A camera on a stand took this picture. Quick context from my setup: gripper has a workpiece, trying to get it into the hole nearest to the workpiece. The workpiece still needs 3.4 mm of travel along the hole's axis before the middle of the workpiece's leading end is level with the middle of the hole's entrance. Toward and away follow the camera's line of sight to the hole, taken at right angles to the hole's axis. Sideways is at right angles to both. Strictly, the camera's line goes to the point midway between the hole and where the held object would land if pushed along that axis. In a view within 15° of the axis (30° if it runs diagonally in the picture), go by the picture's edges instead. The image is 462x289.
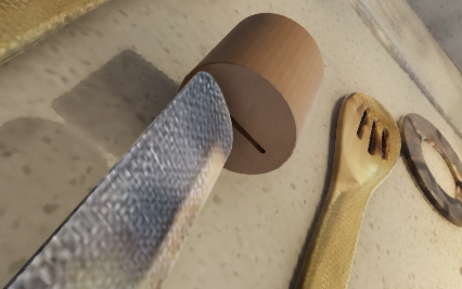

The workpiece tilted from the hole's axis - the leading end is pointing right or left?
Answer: left

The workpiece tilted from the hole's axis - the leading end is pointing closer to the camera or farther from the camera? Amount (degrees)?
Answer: 4.7° farther

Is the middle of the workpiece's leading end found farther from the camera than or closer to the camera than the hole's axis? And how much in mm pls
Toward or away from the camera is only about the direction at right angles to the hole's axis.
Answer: 7.9 mm closer

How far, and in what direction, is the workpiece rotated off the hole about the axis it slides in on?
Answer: 28.1 degrees clockwise

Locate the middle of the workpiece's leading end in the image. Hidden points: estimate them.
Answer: (223, 99)

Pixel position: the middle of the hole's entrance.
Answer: (236, 124)

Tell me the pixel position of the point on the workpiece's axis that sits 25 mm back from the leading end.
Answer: (199, 141)

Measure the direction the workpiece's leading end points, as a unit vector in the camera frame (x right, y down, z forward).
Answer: [0.11, -0.68, 0.72]

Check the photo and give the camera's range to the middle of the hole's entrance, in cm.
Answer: 14.4 cm

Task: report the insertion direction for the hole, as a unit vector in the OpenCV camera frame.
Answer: [0.22, -0.68, 0.70]

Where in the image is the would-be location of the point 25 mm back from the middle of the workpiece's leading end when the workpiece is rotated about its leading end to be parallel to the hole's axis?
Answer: (189, 142)

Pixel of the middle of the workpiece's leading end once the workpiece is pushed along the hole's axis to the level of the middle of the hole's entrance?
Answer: (226, 94)

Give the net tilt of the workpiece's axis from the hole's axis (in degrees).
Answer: 6.5

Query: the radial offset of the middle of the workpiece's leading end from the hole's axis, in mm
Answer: 11.4
